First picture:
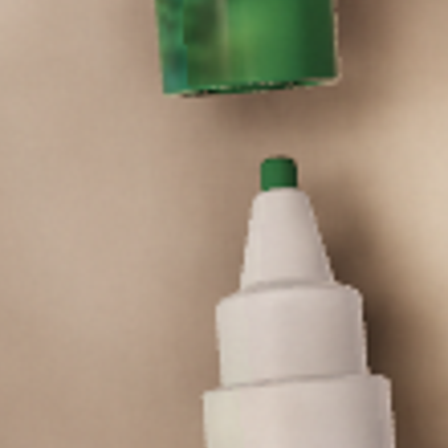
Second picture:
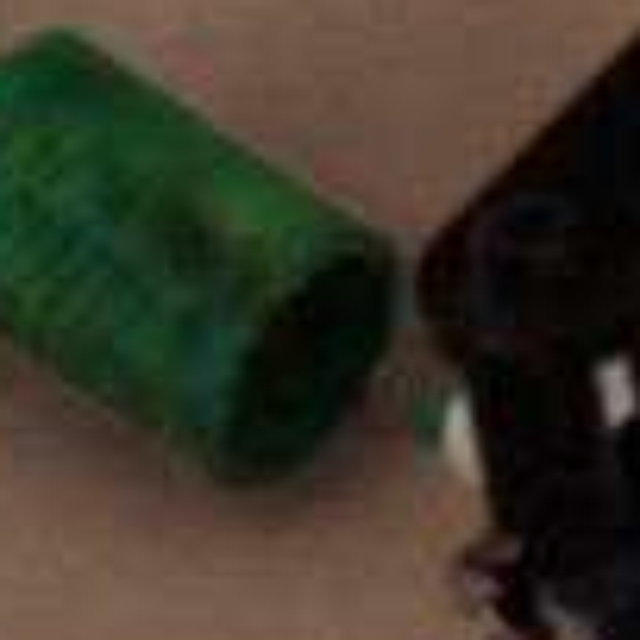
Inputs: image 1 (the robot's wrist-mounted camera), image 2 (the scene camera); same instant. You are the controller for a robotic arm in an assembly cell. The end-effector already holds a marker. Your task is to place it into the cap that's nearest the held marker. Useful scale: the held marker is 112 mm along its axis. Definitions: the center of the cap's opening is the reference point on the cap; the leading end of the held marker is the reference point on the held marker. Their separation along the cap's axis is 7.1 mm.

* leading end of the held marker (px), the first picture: [277, 159]
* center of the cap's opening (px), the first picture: [251, 89]
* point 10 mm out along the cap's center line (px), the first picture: [260, 191]
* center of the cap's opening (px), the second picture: [307, 364]
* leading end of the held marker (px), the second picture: [426, 410]
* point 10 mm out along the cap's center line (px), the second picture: [443, 452]
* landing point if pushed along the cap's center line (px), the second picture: [330, 348]
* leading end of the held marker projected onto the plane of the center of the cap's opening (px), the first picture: [271, 87]

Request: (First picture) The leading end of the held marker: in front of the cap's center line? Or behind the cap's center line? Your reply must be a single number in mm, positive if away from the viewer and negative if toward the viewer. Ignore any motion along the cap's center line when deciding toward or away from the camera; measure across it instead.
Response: 0

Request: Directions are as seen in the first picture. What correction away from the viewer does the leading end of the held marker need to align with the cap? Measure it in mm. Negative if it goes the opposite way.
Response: 0

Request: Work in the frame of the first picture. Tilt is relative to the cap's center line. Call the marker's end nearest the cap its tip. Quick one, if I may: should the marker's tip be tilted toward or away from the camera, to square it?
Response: Toward
